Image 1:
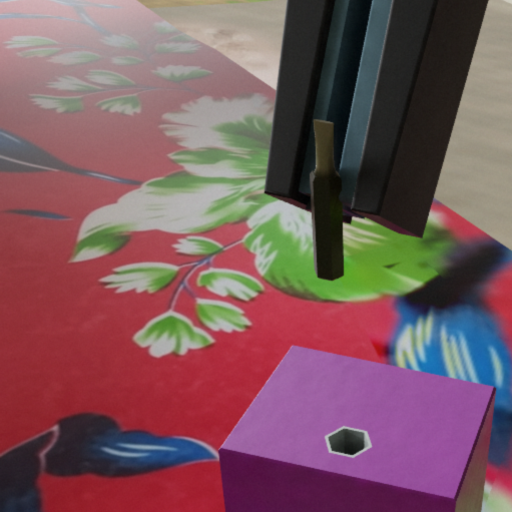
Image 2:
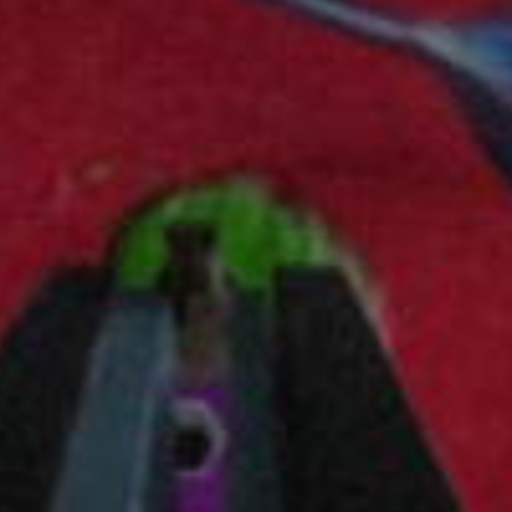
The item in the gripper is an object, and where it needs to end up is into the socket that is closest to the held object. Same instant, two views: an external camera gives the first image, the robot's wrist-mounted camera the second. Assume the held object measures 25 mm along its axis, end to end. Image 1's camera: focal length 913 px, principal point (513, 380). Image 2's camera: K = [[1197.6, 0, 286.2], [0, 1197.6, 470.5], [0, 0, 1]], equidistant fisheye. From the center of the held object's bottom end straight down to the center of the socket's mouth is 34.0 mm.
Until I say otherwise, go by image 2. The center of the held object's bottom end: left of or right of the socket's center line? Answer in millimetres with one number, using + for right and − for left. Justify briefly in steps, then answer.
Leading end at (202, 360), socket at (181, 438)
Gap along the axis ≈ 34.0 mm
Pushed straight in, it lands at (209, 428)
Its miss has a component of 27.7 px right
Scale that way ≈ 10.38 px/mm
Offset = 27.7 / 10.38 = 2.7 mm
Answer: 2.7
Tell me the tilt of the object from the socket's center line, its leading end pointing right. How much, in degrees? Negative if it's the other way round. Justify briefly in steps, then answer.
Leading end at (202, 360)
20 mm back along its center line: (193, 260)
If it were straight, that would be at (195, 285)
The difference has a component of 3.3 px left
At about 19.21 px/mm, that's 3.3 / 19.21 = 0.2 mm
Its rear end leans asin(0.2 / 20) = 1° that way, so its leading end points right
Answer: 1
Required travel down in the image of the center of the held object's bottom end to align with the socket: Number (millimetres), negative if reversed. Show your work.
Leading end at (202, 360), socket at (181, 438)
Gap along the axis ≈ 34.0 mm
Pushed straight in, it lands at (209, 428)
Its miss has a component of 10.0 px up in the image
Scale that way ≈ 10.3 px/mm
Offset = 10.0 / 10.3 = 1.0 mm
Answer: 1.0
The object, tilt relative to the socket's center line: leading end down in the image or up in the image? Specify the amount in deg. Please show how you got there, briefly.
Leading end at (202, 360)
20 mm back along its center line: (193, 260)
If it were straight, that would be at (195, 285)
The difference has a component of 25.8 px up in the image
At about 18.47 px/mm, that's 25.8 / 18.47 = 1.4 mm
Its rear end leans asin(1.4 / 20) = 4° that way, so its leading end points down in the image
Answer: down, 4°
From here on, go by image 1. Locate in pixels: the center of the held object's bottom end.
(329, 274)
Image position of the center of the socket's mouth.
(348, 441)
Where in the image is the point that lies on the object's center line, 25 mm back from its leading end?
(323, 121)
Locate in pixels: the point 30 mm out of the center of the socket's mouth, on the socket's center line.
(348, 296)
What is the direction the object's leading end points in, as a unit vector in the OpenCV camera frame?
[-0.10, 0.75, 0.65]
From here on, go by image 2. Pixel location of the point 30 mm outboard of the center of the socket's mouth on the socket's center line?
(166, 384)
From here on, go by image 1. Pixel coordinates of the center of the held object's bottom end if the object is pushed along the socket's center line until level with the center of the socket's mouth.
(331, 441)
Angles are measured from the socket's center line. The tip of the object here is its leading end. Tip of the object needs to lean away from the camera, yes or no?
No
